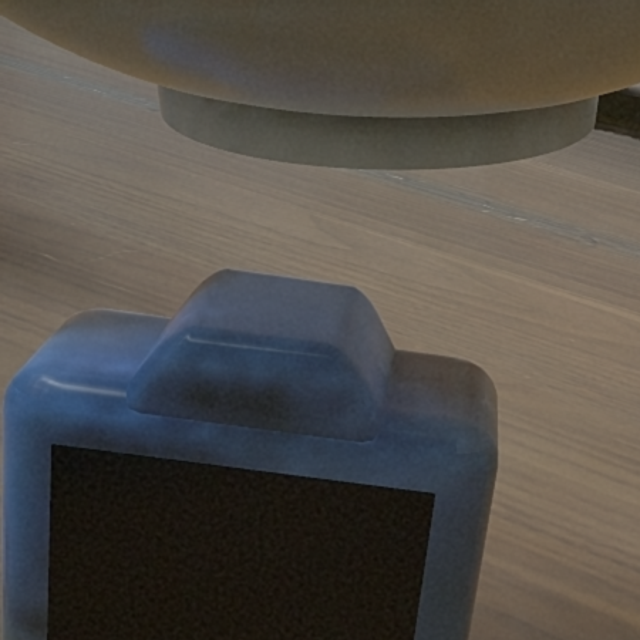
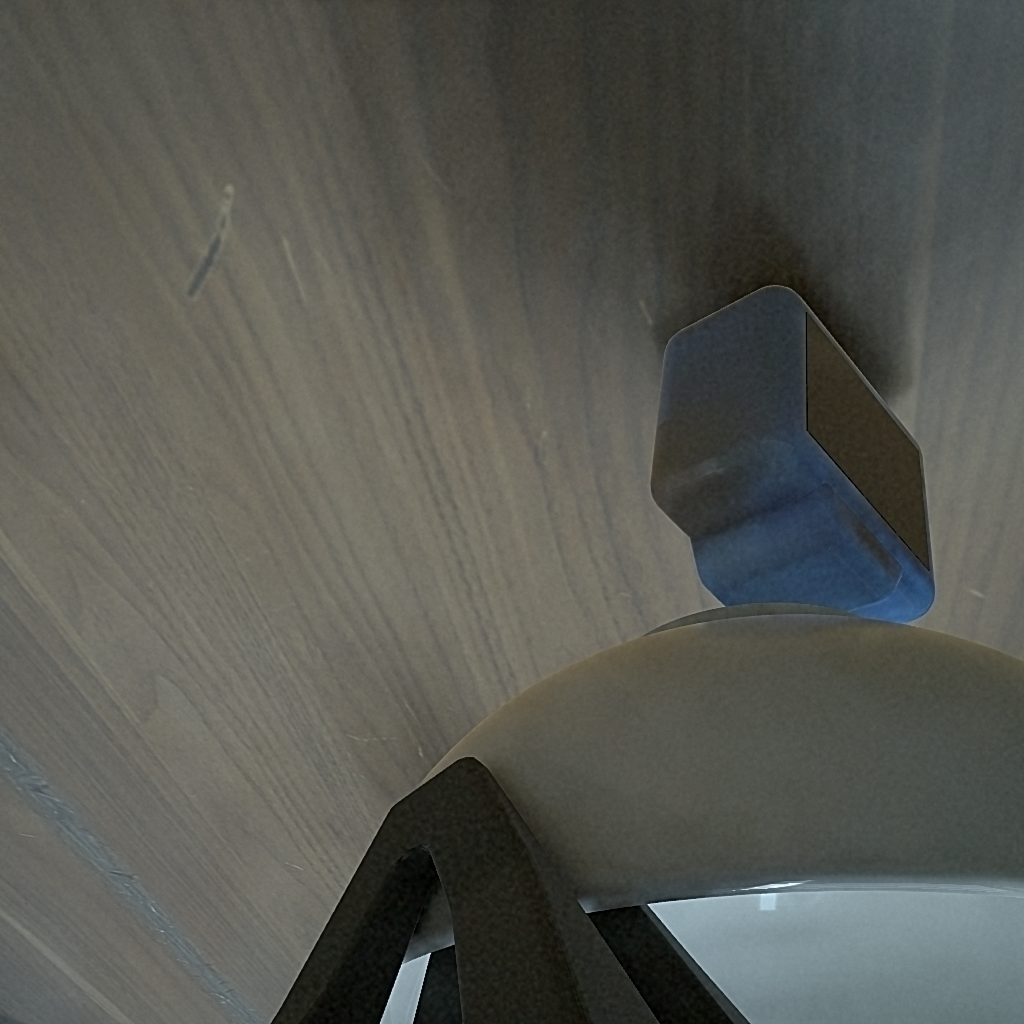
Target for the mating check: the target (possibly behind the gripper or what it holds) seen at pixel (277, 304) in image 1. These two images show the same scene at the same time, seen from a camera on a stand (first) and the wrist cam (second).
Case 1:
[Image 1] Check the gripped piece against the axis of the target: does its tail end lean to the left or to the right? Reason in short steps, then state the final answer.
Leading end at (382,108)
10 mm back along its center line: (382,29)
If it were straight, that would be at (391,29)
The difference has a component of 9.7 px to the left
At about 8.05 px/mm, that's 9.7 / 8.05 = 1.2 mm
Its tail end leans asin(1.2 / 10) = 7° that way, so its leading end points to the right
=> Left
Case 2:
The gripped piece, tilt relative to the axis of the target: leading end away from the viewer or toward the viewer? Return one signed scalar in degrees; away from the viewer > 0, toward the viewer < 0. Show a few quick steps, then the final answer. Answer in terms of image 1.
If it were straight, the gripped piece would be seen about 79° from end-on
It's seen about 76° from end-on
Its tail end leans 79 - 76 = 3° toward the viewer, so its leading end points away from the viewer
=> +3
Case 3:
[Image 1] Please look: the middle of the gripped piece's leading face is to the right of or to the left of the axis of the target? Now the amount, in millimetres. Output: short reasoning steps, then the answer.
Leading end at (382,108), target at (277,304)
Gap along the axis ≈ 28.1 mm
Pushed straight on, it lands at (357,313)
Its miss has a component of 80.9 px to the right
Scale that way ≈ 7.46 px/mm
Offset = 80.9 / 7.46 = 10.8 mm
=> 10.8 mm right
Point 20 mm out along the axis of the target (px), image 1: (291,159)
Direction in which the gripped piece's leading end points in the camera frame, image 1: [-0.05, 0.89, 0.45]
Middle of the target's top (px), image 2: (795,595)
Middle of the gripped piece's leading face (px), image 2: (757,688)
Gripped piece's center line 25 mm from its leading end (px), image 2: (770,818)
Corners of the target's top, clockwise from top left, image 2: (701,588), (834,540), (891,603), (760,645)
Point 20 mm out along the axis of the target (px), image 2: (794,679)
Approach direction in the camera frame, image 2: [0.16, -0.74, 0.65]
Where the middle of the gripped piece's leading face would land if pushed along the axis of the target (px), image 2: (760,567)
